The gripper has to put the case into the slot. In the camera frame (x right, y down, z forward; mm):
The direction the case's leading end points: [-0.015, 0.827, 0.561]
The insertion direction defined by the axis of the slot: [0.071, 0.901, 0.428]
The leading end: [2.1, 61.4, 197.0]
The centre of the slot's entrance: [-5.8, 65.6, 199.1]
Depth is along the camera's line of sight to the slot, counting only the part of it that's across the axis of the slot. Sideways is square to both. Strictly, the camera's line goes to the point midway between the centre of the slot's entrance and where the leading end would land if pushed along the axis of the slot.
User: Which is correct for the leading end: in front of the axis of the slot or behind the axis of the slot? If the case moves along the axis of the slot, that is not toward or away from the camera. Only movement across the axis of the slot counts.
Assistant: In front
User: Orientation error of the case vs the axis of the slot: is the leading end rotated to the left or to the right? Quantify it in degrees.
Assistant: Left, 4°
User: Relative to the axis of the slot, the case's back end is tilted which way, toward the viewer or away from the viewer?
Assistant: Toward
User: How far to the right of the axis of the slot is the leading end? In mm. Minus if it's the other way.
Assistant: 8.2
